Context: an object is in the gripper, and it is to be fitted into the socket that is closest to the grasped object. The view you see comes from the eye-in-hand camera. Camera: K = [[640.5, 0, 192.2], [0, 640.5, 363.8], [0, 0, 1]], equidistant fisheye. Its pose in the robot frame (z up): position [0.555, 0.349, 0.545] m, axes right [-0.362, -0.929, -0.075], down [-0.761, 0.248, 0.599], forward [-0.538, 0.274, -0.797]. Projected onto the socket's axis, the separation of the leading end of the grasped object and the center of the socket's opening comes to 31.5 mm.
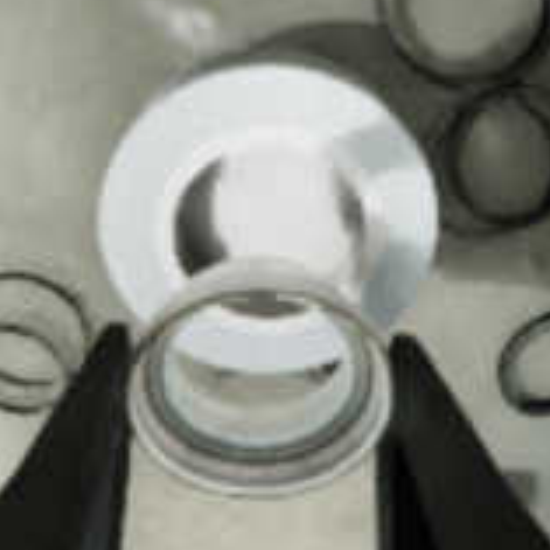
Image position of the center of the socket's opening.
(269, 237)

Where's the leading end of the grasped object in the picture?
(257, 342)

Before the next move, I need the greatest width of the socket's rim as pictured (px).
194 px

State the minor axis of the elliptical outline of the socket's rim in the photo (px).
174 px

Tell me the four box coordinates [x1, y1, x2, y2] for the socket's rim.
[172, 144, 366, 318]

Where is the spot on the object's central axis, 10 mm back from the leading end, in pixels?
(258, 378)

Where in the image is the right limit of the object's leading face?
(355, 338)

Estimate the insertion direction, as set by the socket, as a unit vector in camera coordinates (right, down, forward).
[0.08, -0.60, 0.80]

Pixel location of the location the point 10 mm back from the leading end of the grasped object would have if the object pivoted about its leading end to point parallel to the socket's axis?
(258, 378)

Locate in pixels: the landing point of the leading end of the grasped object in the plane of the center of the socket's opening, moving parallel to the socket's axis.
(256, 257)

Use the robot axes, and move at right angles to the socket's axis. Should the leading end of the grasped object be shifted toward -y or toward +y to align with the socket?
-y

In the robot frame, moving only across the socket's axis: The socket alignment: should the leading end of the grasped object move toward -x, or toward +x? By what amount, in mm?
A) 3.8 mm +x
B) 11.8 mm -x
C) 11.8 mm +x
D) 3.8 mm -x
A

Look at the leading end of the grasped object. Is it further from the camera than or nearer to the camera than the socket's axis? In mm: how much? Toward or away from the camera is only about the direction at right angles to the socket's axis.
Further, 4.8 mm

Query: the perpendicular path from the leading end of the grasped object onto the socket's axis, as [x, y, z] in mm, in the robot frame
[3.8, -4.2, 0.0]

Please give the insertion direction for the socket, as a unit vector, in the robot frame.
[0.00, 0.00, -1.00]

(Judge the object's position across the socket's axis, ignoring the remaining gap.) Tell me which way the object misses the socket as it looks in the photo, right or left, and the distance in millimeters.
Left, 3.0 millimeters
